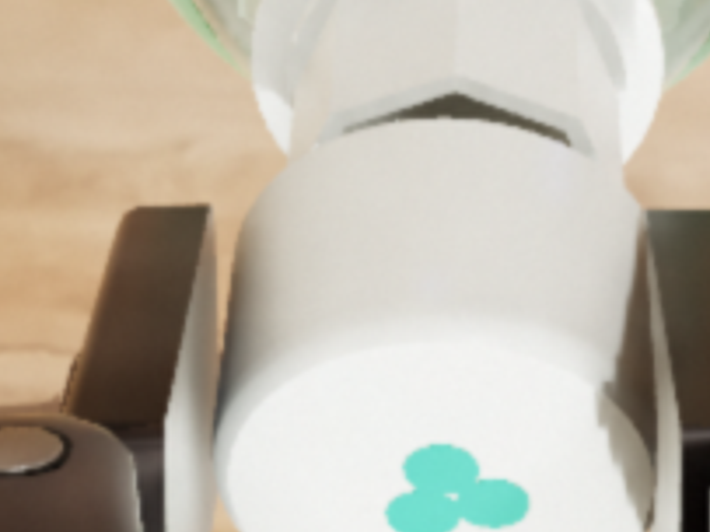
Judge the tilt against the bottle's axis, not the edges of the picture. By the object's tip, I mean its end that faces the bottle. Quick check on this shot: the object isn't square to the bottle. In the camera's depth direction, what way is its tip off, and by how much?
Toward the camera, 6°

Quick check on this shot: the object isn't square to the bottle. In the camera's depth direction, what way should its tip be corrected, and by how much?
Away from the camera, 6°

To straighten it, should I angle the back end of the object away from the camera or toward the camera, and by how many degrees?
Toward the camera, 6 degrees
